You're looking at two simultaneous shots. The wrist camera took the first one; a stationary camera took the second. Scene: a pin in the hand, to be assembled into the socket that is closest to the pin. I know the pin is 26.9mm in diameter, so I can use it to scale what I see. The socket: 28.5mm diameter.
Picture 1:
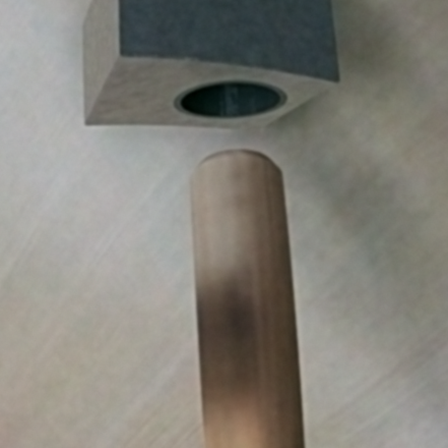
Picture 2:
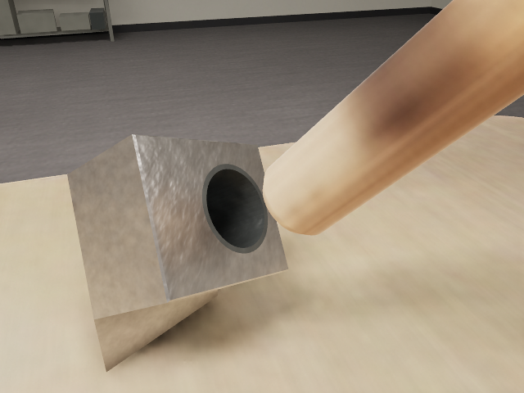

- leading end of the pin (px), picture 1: [235, 168]
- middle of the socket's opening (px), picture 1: [230, 101]
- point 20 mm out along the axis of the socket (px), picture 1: [234, 162]
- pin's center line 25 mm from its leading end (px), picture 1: [241, 241]
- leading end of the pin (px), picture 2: [289, 204]
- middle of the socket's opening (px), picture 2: [237, 207]
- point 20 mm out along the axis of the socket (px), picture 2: [281, 191]
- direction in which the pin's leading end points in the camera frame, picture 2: [-0.59, 0.51, 0.63]
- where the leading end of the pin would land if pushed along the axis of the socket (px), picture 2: [244, 219]
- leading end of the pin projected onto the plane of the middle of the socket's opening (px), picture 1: [231, 106]
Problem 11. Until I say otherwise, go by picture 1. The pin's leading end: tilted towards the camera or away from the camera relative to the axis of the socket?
away
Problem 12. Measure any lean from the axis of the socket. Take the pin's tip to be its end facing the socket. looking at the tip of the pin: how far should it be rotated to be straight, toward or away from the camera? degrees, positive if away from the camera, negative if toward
-16°
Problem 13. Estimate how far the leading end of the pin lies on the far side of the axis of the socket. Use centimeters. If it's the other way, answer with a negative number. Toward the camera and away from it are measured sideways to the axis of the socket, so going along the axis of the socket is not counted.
0.50
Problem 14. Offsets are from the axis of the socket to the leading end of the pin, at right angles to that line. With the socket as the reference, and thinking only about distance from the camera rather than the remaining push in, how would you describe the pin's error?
Further from the camera than the target
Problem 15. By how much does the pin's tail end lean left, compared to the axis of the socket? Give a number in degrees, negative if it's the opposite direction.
-1
